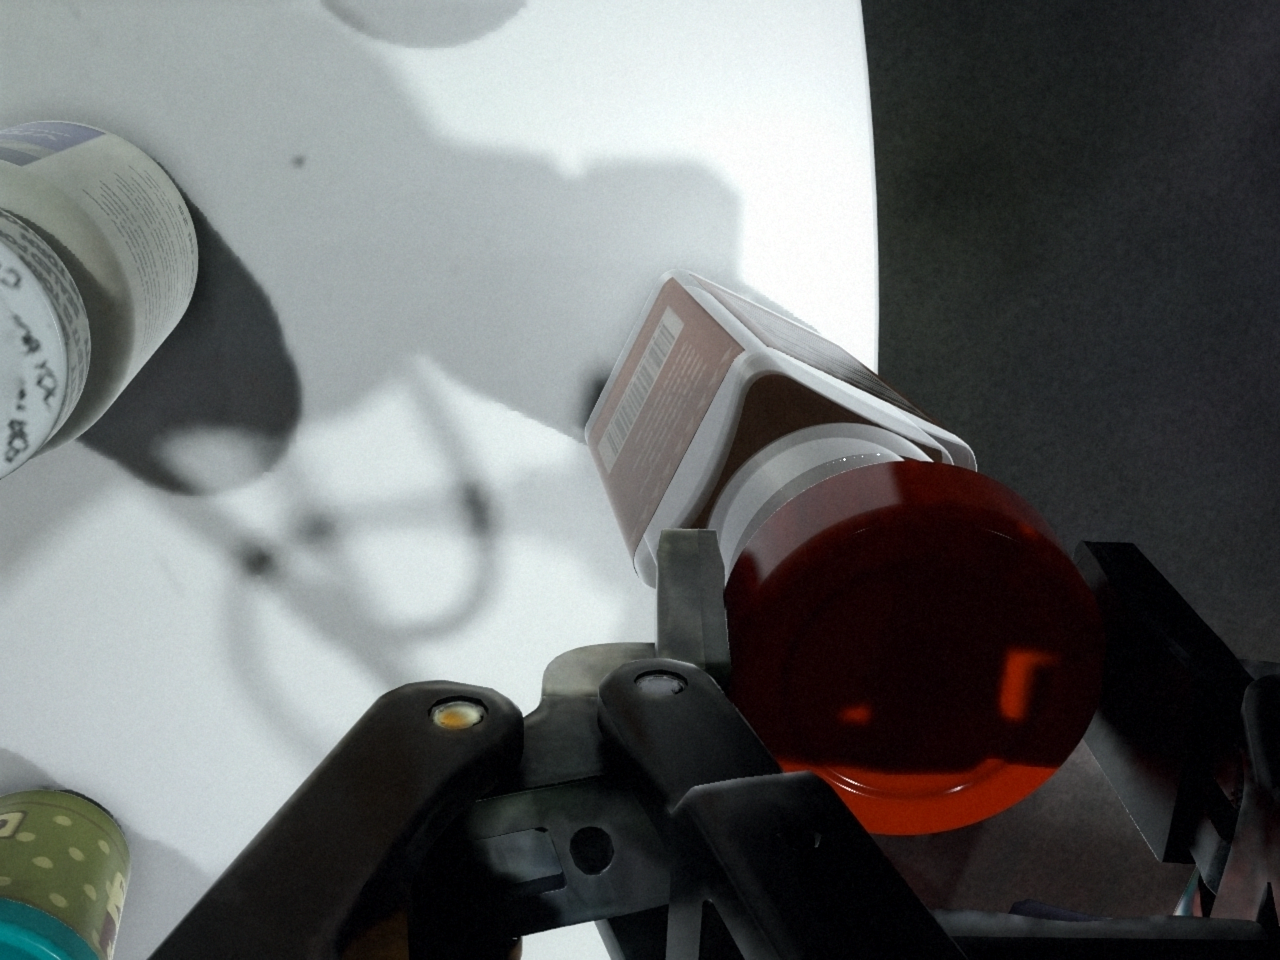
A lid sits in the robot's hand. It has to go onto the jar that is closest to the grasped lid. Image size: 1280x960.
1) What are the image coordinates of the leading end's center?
(895, 625)
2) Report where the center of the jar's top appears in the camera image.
(862, 588)
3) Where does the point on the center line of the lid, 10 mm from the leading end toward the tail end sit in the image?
(911, 665)
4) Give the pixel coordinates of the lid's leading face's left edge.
(717, 624)
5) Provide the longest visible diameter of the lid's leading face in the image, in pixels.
360
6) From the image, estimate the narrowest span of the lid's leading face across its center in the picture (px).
311
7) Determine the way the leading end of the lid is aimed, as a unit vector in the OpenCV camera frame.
[-0.01, -0.38, 0.93]
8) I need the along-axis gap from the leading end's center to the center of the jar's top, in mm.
15.7
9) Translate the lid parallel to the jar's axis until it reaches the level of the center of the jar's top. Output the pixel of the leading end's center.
(858, 577)
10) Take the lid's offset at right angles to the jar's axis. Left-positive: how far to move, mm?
-0.8 mm
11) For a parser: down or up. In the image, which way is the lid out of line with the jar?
up
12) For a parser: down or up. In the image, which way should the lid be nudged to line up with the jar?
down
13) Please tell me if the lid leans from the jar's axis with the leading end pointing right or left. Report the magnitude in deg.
8° right
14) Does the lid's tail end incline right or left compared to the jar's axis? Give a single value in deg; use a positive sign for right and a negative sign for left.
-8
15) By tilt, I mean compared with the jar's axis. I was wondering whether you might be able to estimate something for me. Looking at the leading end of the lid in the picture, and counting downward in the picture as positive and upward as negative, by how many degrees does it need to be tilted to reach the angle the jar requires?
+4°
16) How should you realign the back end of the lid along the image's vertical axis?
Tilt it up
